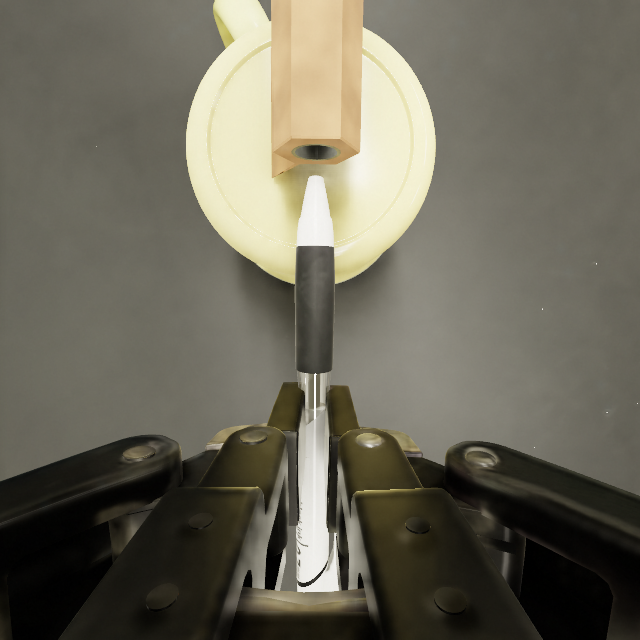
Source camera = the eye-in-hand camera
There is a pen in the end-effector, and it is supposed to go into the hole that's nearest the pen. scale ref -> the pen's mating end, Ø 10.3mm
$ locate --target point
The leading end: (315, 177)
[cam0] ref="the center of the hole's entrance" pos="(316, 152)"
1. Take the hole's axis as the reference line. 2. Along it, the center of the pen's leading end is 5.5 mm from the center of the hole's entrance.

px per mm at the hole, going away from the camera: 1.3
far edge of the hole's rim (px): (316, 159)
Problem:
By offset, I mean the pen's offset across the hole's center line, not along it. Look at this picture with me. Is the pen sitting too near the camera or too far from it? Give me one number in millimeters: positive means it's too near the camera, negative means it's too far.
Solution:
-3 mm
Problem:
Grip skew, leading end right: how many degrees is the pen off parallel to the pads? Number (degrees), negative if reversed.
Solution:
0
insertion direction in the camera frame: [0.01, -0.99, -0.11]
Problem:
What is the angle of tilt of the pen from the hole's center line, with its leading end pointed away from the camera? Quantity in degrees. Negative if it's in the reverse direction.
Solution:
0
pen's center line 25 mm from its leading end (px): (315, 270)
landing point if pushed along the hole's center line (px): (316, 156)
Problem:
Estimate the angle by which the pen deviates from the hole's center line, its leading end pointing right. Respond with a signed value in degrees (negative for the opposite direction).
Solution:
0
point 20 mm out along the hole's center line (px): (315, 230)
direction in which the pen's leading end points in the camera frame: [0.01, -0.99, -0.12]
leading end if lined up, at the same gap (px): (316, 174)
